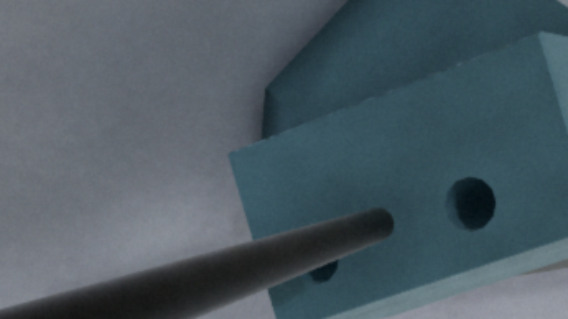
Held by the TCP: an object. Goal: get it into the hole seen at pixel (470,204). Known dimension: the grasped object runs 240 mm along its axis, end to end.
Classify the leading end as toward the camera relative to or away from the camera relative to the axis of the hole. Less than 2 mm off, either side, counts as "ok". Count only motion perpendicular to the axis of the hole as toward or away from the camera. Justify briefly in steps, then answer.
Leading end at (379, 223), hole at (470, 204)
Gap along the axis ≈ 10.9 mm
Pushed straight in, it lands at (411, 222)
Its miss has a component of 59.5 px away from the camera
Scale that way ≈ 6.86 px/mm
Offset = 59.5 / 6.86 = 8.7 mm
Answer: Away
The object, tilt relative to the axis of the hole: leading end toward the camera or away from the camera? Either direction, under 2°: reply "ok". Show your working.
Leading end at (379, 223)
50 mm back along its center line: (264, 263)
If it were straight, that would be at (197, 232)
The difference has a component of 62.7 px toward the camera
At about 8.05 px/mm, that's 62.7 / 8.05 = 7.8 mm
Its rear end leans asin(7.8 / 50) = 9° that way, so its leading end points away from the camera
Answer: Away
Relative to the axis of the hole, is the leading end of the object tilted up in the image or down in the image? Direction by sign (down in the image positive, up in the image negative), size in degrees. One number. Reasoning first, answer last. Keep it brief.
Leading end at (379, 223)
50 mm back along its center line: (264, 263)
If it were straight, that would be at (197, 232)
The difference has a component of 32.7 px down in the image
At about 9.13 px/mm, that's 32.7 / 9.13 = 3.6 mm
Its rear end leans asin(3.6 / 50) = 4° that way, so its leading end points up in the image
Answer: -4
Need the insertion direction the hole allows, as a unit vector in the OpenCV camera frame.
[0.47, -0.11, 0.87]
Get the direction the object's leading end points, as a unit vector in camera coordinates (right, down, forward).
[0.32, -0.18, 0.93]
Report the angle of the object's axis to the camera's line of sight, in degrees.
15
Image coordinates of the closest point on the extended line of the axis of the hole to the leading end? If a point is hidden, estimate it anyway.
(439, 205)
